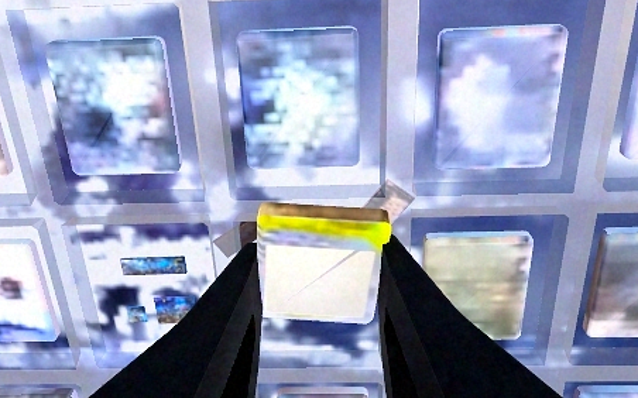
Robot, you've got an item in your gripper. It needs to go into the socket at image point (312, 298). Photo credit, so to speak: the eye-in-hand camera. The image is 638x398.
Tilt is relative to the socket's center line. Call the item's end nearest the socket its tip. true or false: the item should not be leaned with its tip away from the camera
false

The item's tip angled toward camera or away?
toward

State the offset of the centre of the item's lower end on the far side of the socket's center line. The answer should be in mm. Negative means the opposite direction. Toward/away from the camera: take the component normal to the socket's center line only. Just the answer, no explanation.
-21

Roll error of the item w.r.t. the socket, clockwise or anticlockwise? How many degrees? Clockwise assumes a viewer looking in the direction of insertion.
clockwise, 6 deg

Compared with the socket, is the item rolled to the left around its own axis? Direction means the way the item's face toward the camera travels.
no

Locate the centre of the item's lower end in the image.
(319, 257)

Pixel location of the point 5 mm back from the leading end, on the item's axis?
(319, 275)

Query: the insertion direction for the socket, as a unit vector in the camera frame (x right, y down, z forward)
[0.04, -0.37, 0.93]

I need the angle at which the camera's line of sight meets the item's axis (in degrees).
49 deg

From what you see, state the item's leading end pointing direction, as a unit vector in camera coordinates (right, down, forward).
[0.04, -0.57, 0.82]

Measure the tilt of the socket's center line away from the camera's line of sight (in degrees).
40 deg

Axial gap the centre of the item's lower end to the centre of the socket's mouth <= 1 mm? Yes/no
no

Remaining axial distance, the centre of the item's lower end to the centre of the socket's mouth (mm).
12 mm

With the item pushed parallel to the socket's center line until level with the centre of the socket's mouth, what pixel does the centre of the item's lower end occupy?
(319, 227)

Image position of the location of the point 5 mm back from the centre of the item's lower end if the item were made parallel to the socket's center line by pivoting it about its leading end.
(319, 271)
